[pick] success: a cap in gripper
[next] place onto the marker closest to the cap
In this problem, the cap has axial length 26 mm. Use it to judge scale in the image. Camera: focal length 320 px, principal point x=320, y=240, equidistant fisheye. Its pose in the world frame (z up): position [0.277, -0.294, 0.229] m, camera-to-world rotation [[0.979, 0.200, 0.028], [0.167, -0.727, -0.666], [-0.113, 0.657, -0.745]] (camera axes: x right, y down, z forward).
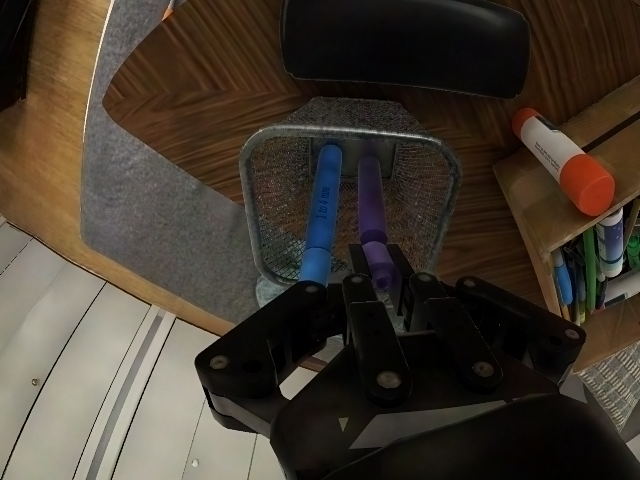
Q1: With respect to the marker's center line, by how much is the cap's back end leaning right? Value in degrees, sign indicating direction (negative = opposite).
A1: 9.3
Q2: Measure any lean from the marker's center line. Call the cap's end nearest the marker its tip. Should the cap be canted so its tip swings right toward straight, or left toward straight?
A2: Right
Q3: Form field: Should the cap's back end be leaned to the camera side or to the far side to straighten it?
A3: The back end should be leaned 10.4° to the far side.
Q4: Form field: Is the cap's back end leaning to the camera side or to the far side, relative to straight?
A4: The back end leans 10.4° to the camera side.
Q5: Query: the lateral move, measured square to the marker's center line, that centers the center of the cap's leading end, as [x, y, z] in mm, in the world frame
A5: [0.6, -0.2, 0.0]
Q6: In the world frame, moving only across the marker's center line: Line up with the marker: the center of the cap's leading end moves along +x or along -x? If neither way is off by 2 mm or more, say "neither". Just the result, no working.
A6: neither
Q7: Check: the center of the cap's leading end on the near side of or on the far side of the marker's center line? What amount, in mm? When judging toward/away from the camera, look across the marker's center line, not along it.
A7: 0 mm
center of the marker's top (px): x=373, y=239
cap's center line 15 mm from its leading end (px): x=378, y=269
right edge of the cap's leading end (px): x=387, y=251
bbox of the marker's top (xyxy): [359, 229, 387, 250]
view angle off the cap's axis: 34.3 degrees
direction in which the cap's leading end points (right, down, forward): [-0.03, -0.50, 0.86]
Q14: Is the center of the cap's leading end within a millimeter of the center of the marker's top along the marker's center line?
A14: no
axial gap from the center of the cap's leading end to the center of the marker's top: 11 mm
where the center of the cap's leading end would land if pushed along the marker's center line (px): x=372, y=239
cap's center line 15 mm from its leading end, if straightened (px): x=373, y=274
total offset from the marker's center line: 1 mm
